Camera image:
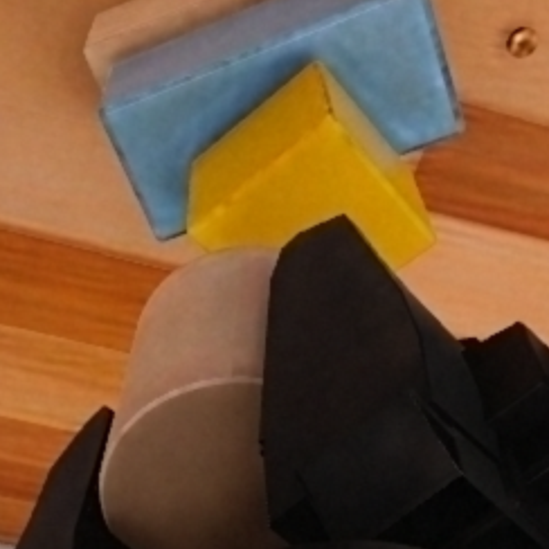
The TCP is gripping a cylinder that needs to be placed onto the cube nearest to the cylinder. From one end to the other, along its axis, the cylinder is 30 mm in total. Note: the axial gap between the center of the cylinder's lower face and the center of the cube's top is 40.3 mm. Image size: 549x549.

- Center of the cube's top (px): (312,238)
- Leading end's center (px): (252,349)
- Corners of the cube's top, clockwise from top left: (183,233), (332,113), (441,243), (295,347)
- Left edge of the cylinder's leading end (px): (137,359)
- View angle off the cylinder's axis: 30.1°
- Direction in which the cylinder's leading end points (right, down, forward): [0.08, -0.52, 0.85]
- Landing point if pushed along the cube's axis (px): (246,212)
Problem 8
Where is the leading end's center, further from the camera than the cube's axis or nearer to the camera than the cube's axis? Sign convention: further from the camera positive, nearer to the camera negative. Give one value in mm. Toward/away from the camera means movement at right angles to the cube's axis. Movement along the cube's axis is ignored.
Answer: -5.9
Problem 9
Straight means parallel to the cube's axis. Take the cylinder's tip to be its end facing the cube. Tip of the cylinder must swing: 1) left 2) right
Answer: 1
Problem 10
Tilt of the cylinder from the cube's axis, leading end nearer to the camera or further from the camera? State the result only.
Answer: Further
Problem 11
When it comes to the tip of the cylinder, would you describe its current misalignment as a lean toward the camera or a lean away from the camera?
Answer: Away
